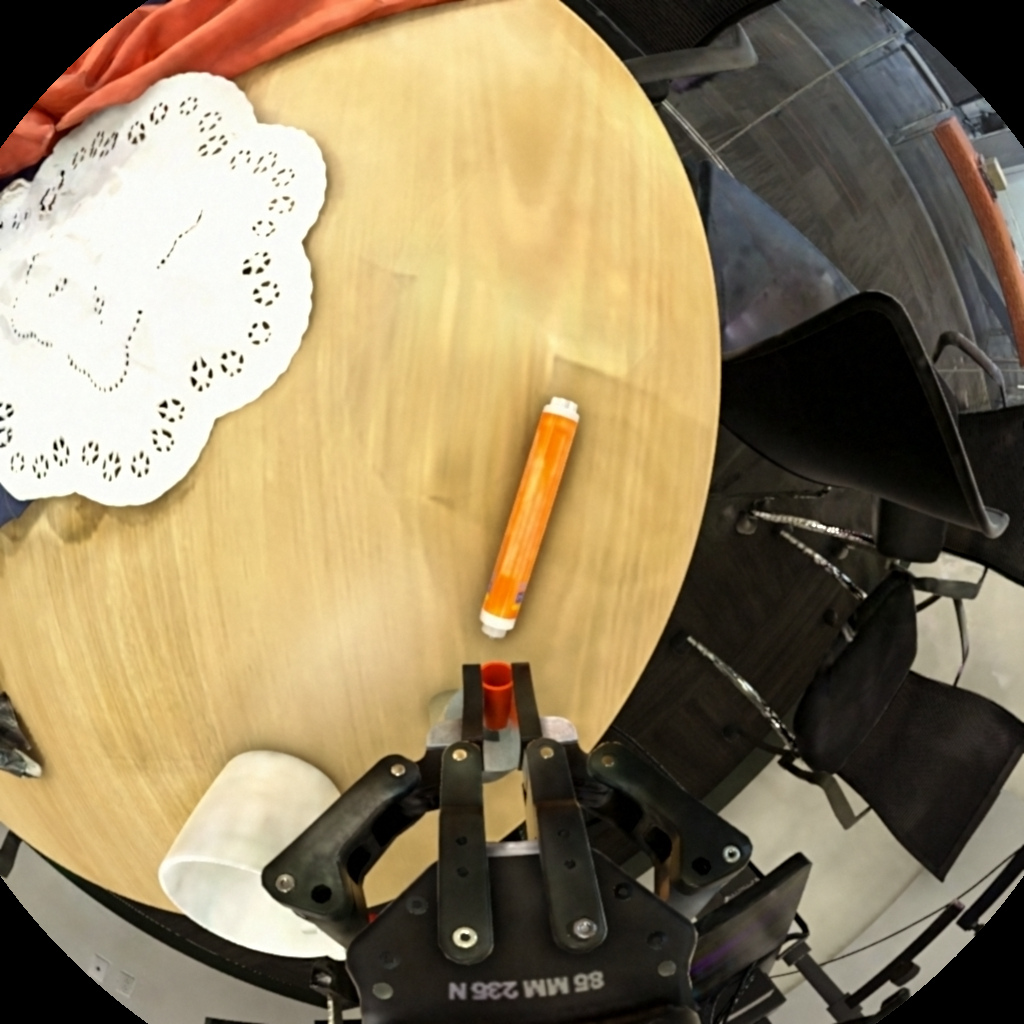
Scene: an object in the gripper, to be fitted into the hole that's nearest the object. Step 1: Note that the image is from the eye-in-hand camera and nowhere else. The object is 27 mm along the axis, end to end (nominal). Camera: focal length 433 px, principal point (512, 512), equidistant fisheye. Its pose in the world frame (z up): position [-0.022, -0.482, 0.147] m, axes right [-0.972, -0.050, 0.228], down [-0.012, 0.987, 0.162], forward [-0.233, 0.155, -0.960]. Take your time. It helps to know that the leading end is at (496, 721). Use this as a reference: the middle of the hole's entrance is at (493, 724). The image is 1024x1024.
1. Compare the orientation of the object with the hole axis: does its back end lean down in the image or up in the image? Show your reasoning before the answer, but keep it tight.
Leading end at (496, 721)
20 mm back along its center line: (496, 688)
If it were straight, that would be at (511, 703)
The difference has a component of 15.1 px up in the image
At about 2.39 px/mm, that's 15.1 / 2.39 = 6.3 mm
Its back end leans asin(6.3 / 20) = 18° that way, so its leading end points down in the image
Final answer: up

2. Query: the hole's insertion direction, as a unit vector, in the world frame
[0.16, 0.81, -0.57]

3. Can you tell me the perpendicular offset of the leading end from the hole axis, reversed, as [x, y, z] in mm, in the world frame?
[0.1, 0.3, 0.4]

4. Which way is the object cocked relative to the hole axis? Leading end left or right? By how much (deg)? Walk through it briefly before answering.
Leading end at (496, 721)
20 mm back along its center line: (496, 688)
If it were straight, that would be at (511, 703)
The difference has a component of 14.1 px left
At about 2.58 px/mm, that's 14.1 / 2.58 = 5.5 mm
Its back end leans asin(5.5 / 20) = 16° that way, so its leading end points right
Final answer: right, 16 deg
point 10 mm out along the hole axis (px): (500, 716)
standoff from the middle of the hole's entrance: 3.2 mm
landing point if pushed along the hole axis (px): (493, 723)
